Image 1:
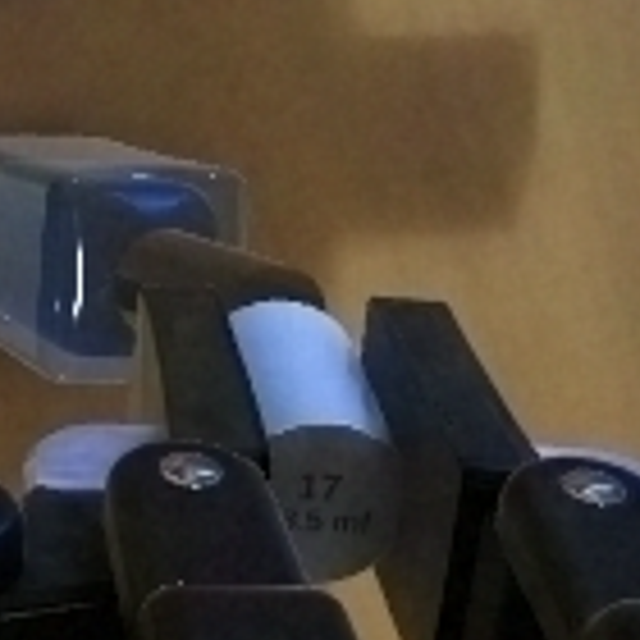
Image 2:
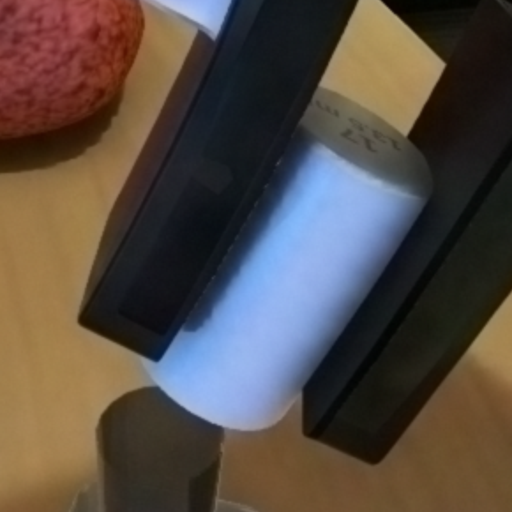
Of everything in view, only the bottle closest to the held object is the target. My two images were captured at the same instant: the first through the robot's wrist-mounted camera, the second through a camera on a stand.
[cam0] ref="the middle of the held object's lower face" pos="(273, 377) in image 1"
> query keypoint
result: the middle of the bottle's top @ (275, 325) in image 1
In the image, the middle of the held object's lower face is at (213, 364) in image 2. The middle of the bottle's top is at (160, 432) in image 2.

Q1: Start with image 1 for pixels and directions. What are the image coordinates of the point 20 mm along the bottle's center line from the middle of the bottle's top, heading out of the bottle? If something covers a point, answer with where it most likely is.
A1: (388, 368)

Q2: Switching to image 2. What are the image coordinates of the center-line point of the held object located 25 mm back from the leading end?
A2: (342, 154)

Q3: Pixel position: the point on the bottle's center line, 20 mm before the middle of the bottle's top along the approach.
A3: (162, 284)

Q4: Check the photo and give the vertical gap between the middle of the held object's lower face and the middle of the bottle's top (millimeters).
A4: 7.0 mm

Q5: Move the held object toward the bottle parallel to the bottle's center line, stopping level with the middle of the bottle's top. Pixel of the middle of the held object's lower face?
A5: (209, 411)

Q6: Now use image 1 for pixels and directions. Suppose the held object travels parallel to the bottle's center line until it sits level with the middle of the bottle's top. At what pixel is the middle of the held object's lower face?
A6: (237, 361)

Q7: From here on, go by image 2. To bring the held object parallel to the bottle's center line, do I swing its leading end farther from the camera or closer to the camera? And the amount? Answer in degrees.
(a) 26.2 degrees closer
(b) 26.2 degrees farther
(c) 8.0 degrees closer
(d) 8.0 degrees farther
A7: d

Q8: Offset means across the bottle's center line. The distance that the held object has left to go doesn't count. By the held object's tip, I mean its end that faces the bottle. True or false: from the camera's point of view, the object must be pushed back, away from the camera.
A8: False

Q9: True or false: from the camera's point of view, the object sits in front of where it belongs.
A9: False

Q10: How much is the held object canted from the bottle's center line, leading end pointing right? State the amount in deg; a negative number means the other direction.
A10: -24.6

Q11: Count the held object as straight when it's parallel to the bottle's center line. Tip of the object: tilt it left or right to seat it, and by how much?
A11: Right by 24.6°
